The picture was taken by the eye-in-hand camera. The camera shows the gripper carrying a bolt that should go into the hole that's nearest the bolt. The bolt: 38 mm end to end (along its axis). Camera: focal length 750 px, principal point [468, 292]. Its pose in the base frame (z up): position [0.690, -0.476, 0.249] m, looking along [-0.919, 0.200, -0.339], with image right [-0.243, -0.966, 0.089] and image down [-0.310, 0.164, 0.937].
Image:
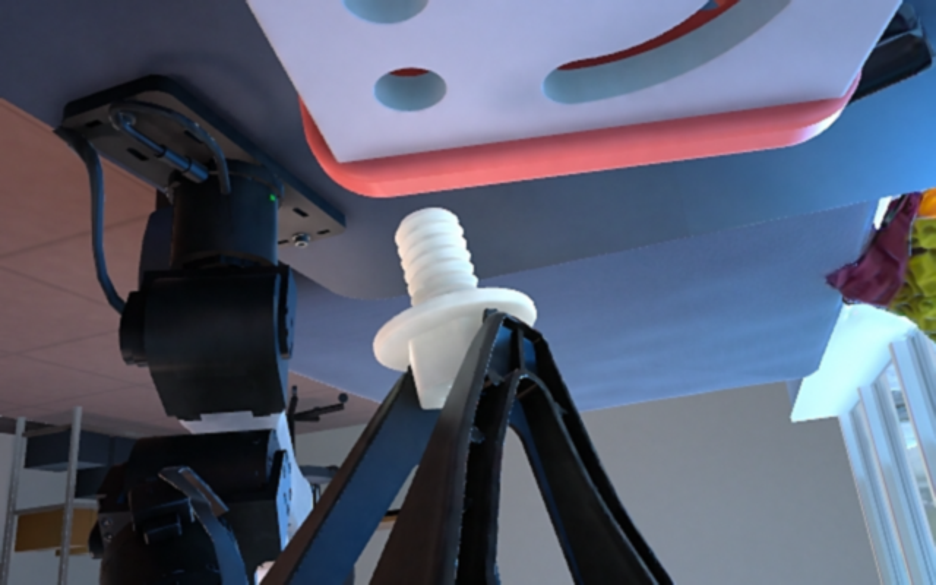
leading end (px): [425, 221]
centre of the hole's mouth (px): [410, 90]
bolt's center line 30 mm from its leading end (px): [460, 349]
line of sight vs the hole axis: 54.9°
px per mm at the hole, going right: 4.7
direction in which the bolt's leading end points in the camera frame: [-0.25, -0.88, 0.41]
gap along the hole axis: 26.7 mm
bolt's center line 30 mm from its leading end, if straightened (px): [436, 357]
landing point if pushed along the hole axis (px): [417, 113]
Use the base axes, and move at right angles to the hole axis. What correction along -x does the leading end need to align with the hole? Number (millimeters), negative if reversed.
-8.8
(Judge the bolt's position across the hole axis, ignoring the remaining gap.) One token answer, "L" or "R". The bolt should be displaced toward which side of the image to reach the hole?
L
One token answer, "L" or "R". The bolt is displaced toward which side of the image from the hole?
R
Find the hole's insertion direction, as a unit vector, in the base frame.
[0.00, 0.00, -1.00]
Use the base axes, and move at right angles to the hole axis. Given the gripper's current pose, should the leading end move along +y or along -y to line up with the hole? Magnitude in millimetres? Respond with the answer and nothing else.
-y, 1.2 mm
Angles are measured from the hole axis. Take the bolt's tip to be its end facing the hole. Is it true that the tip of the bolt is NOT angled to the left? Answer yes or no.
no
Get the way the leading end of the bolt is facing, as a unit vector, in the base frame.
[-0.05, 0.18, -0.98]
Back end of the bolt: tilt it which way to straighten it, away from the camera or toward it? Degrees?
Away from the camera, 5.3°
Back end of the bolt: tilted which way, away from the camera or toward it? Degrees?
Toward the camera, 5.3°
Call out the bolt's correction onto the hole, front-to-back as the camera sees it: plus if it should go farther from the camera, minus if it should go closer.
-8.8 mm
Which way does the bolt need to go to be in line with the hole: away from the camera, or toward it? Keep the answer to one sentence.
It needs to go toward the camera.
